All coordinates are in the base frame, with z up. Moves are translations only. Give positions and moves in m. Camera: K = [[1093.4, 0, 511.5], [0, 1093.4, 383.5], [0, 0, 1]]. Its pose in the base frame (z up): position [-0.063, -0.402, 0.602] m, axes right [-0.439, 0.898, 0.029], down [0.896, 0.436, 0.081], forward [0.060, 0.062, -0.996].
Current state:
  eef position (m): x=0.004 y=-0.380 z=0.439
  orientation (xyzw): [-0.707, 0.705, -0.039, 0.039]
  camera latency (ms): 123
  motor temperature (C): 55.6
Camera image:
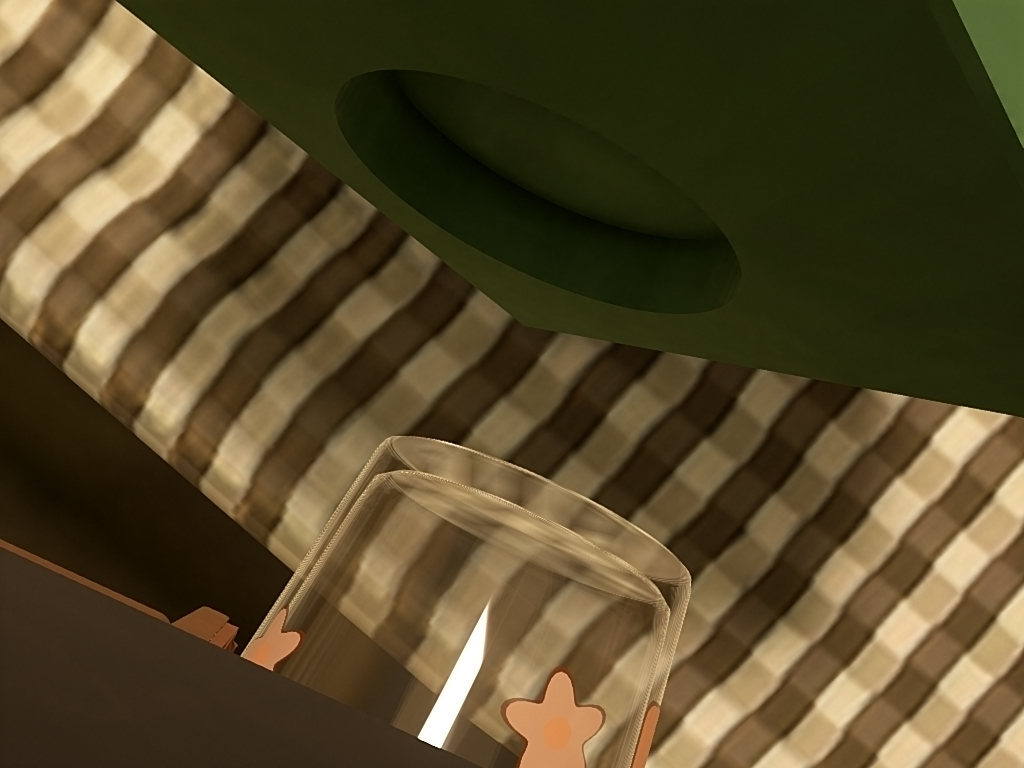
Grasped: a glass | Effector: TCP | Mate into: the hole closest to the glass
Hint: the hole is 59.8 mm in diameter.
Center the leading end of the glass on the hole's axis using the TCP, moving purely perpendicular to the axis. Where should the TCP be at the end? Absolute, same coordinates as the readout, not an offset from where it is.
x=-0.004 y=-0.402 z=0.469
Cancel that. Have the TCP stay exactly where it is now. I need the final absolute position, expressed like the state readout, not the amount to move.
x=0.004 y=-0.380 z=0.439
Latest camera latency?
123 ms
